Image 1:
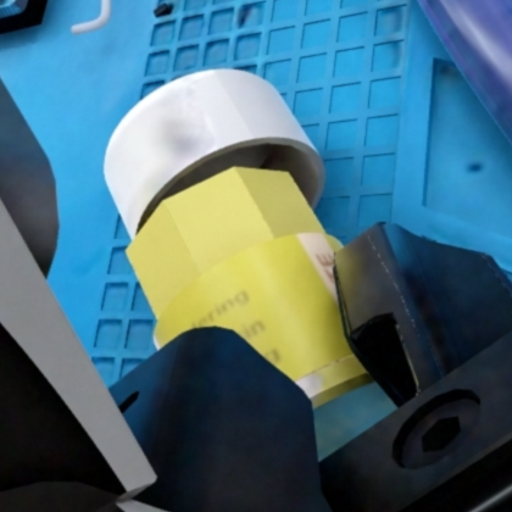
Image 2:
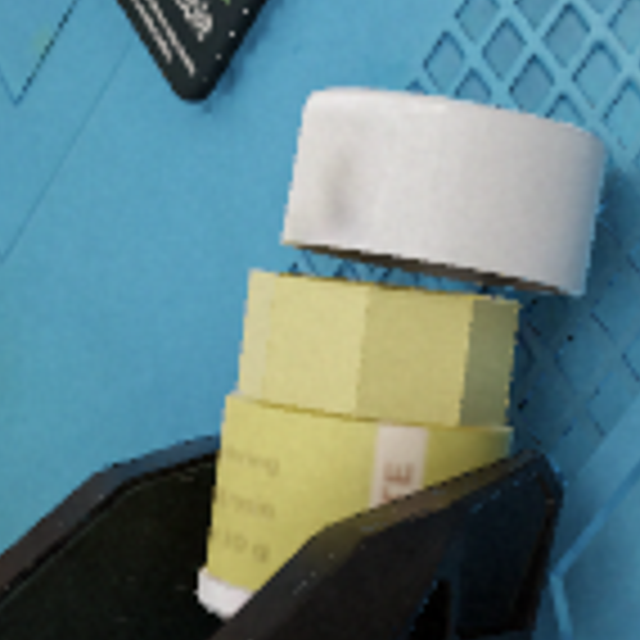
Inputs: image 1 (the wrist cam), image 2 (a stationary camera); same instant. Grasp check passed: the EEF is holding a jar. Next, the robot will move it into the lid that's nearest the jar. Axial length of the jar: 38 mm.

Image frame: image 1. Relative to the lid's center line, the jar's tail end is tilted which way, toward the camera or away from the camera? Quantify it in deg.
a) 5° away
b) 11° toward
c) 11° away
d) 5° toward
a
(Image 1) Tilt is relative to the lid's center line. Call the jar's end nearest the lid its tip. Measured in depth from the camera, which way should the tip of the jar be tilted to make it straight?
Away from the camera
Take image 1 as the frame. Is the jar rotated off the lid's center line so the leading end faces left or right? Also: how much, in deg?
left, 1°
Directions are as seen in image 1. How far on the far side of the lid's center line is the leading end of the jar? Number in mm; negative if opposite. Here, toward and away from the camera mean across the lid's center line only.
-3.0
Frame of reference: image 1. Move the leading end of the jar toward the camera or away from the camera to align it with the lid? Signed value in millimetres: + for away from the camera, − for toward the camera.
3.0
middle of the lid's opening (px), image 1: [233, 213]
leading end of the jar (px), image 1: [213, 228]
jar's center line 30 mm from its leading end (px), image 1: [298, 386]
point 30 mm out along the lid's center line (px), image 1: [313, 360]
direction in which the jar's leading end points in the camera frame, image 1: [-0.44, -0.77, 0.46]
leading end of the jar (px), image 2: [384, 285]
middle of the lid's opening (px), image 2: [431, 269]
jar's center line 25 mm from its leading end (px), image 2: [358, 505]
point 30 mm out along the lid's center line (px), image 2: [387, 532]
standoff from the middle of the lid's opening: 2.8 mm
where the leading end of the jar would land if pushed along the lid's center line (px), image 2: [388, 261]
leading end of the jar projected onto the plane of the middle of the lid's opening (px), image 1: [207, 215]
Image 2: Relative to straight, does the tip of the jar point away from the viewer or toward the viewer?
toward
